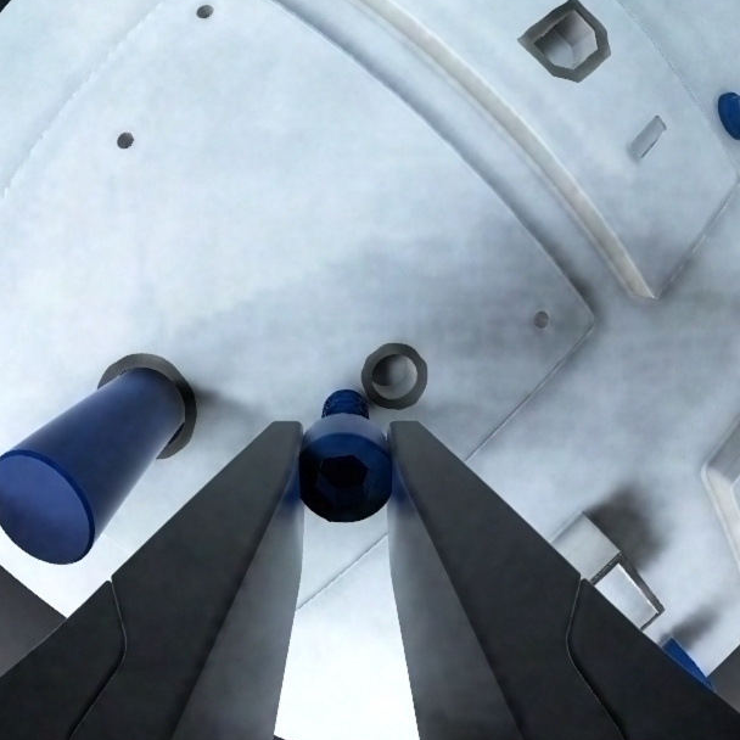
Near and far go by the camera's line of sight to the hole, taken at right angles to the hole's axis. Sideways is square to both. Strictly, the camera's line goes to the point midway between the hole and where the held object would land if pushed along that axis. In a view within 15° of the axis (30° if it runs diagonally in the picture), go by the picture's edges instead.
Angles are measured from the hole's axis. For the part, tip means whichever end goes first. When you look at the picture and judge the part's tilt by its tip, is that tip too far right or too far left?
The tip is too far right.

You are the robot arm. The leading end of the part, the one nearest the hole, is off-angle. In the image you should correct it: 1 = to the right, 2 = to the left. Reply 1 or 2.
2

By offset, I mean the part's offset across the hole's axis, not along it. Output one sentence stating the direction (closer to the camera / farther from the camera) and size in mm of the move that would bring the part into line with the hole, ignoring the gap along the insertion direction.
Move it 1 mm closer to the camera.

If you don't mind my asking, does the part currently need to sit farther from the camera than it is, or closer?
closer

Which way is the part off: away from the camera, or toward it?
away

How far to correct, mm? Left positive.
-11 mm

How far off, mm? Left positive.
11 mm
